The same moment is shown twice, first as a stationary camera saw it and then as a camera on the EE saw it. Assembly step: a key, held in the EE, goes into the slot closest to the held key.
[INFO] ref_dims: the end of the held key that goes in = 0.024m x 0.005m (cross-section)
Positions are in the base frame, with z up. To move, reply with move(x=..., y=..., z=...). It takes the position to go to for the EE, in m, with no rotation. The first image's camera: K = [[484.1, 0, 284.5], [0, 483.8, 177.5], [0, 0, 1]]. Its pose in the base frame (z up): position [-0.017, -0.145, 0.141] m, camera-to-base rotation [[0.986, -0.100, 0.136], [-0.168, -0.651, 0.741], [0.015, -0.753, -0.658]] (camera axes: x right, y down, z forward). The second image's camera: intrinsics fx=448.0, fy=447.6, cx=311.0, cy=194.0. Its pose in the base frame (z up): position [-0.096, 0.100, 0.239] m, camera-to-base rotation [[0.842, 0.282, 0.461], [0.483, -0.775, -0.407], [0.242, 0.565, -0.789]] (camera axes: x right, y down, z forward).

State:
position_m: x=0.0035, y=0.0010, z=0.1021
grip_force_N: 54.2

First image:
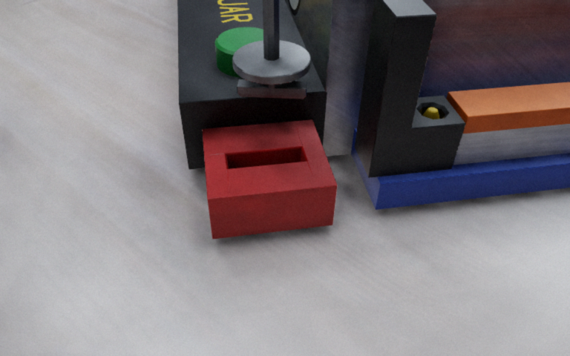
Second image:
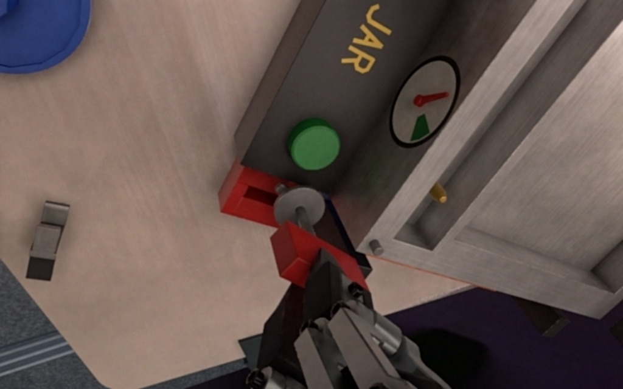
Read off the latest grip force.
54.2 N
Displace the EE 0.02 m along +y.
move(x=0.0035, y=0.0210, z=0.1021)
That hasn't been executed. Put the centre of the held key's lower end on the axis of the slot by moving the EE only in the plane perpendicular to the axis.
move(x=-0.0012, y=-0.0147, z=0.1021)
